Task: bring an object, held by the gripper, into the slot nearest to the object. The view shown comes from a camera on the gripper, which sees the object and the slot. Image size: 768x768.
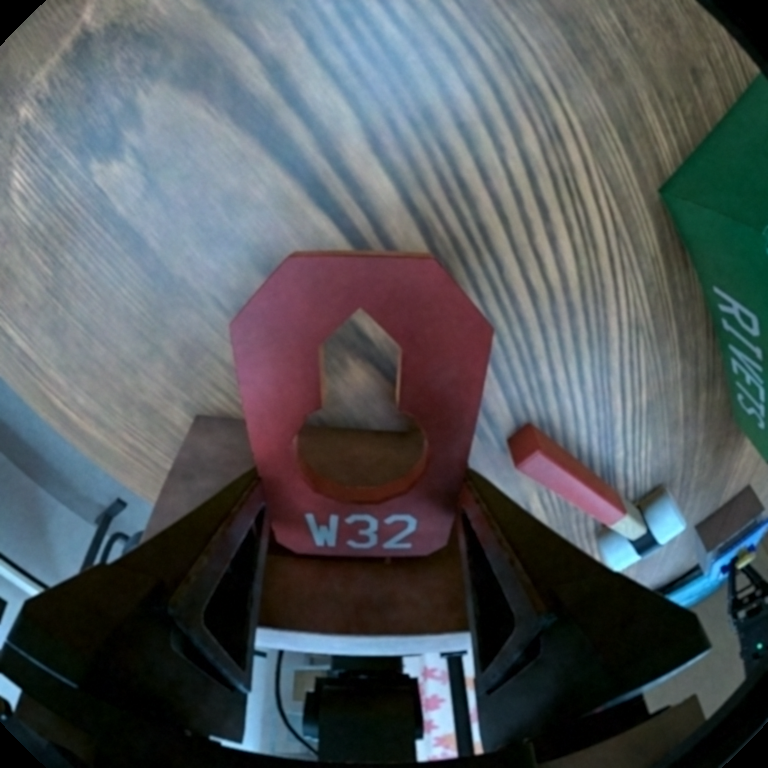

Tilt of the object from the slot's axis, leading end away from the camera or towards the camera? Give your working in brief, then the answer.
Leading end at (361, 547)
50 mm back along its center line: (360, 434)
If it were straight, that would be at (375, 454)
The difference has a component of 21.2 px away from the camera
At about 3.02 px/mm, that's 21.2 / 3.02 = 7.0 mm
Its back end leans asin(7.0 / 50) = 8° that way, so its leading end points towards the camera
So: towards

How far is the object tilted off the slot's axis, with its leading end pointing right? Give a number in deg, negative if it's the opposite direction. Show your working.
Leading end at (361, 547)
50 mm back along its center line: (360, 434)
If it were straight, that would be at (375, 454)
The difference has a component of 13.7 px left
At about 4.11 px/mm, that's 13.7 / 4.11 = 3.3 mm
Its back end leans asin(3.3 / 50) = 4° that way, so its leading end points right
So: +4

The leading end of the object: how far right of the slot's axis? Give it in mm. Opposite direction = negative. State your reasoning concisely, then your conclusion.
Leading end at (361, 547), slot at (309, 549)
Gap along the axis ≈ 3.6 mm
Pushed straight in, it lands at (361, 552)
Its miss has a component of 52.1 px right
Scale that way ≈ 2.85 px/mm
Offset = 52.1 / 2.85 = 18.3 mm
So: +18.3
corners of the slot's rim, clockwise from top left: (234, 530), (389, 543), (390, 563), (229, 549)
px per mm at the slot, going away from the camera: 2.5
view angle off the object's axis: 34 degrees
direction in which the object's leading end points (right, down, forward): [-0.03, 0.87, 0.49]
